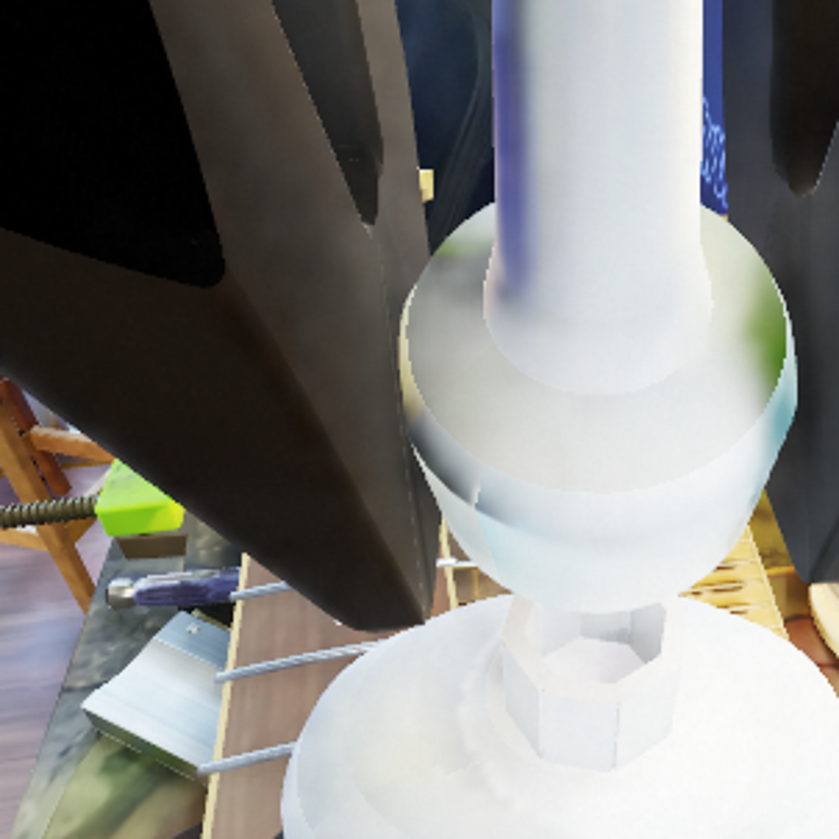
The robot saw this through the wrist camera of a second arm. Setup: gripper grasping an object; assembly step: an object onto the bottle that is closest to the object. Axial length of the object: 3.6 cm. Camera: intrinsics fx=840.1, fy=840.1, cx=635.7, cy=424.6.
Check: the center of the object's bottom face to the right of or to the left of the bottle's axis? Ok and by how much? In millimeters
0.2 mm left
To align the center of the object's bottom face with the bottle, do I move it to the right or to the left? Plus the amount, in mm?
0.2 mm right
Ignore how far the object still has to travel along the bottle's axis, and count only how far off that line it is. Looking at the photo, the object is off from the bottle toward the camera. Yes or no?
Yes
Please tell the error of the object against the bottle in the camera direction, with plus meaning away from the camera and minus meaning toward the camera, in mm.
-2.4 mm
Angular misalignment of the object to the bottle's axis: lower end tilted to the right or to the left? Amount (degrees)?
1 degree right
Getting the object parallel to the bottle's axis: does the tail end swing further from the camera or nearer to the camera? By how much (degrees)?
23 degrees further
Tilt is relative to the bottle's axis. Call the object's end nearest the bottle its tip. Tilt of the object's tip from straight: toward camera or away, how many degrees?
Away, 23°
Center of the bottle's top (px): (596, 622)
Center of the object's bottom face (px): (598, 451)
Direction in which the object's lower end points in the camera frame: [-0.04, 0.47, 0.88]
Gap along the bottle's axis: 16.8 mm
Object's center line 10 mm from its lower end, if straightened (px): (605, 275)
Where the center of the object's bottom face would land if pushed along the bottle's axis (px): (591, 653)
